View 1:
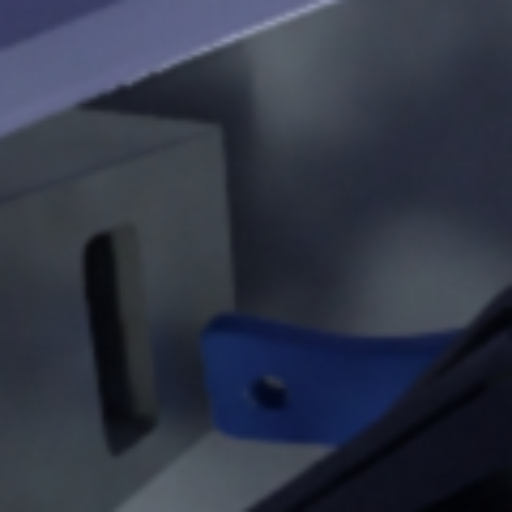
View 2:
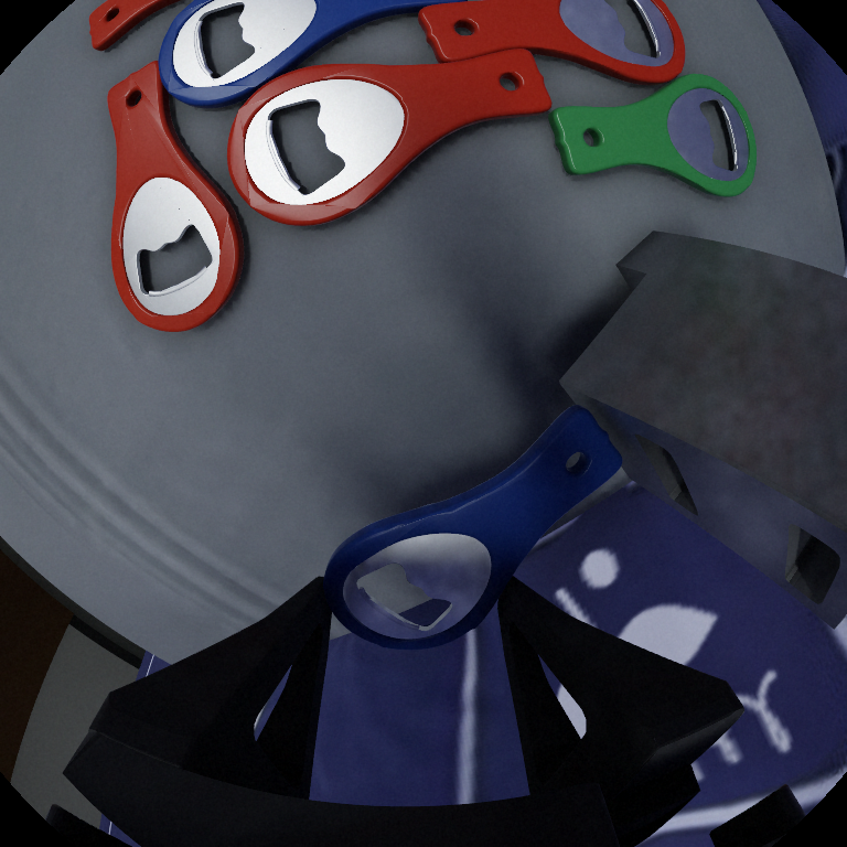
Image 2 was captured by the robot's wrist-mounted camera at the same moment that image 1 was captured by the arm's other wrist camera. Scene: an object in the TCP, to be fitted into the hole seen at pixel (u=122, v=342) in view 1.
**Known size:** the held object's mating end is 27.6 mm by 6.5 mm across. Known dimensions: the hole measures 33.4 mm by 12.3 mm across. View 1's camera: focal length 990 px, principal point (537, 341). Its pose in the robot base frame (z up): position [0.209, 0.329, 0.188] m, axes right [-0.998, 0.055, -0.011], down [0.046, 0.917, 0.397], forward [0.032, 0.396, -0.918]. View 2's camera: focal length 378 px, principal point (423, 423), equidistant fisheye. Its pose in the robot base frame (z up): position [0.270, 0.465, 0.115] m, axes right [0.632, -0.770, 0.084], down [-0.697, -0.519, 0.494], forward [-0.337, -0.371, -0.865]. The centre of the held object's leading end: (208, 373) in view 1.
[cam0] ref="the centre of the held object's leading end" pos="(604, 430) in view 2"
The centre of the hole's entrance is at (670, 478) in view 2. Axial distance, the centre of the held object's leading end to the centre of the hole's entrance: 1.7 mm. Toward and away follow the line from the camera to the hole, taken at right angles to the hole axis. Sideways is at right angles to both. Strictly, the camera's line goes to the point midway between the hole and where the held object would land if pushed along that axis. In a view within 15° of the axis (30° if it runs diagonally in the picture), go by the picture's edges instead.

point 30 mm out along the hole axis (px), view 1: (315, 375)
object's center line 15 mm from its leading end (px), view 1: (296, 386)
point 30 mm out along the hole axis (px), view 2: (591, 570)
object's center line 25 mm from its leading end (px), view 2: (534, 495)
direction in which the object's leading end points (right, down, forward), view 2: [0.72, -0.67, -0.17]
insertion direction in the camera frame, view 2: [0.67, -0.74, -0.07]
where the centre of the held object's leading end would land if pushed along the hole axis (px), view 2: (608, 425)
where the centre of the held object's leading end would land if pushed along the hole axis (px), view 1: (198, 371)

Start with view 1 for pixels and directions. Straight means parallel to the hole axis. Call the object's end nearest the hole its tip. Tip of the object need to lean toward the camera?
No

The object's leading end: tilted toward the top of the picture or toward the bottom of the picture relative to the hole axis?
down

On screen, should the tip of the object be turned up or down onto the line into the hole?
up

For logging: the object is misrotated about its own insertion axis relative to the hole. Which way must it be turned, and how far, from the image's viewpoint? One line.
clockwise 11 degrees

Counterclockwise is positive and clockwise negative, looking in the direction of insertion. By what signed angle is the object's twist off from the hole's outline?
+11°

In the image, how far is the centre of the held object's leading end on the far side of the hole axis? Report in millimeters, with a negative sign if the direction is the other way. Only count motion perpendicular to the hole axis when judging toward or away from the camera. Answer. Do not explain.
22
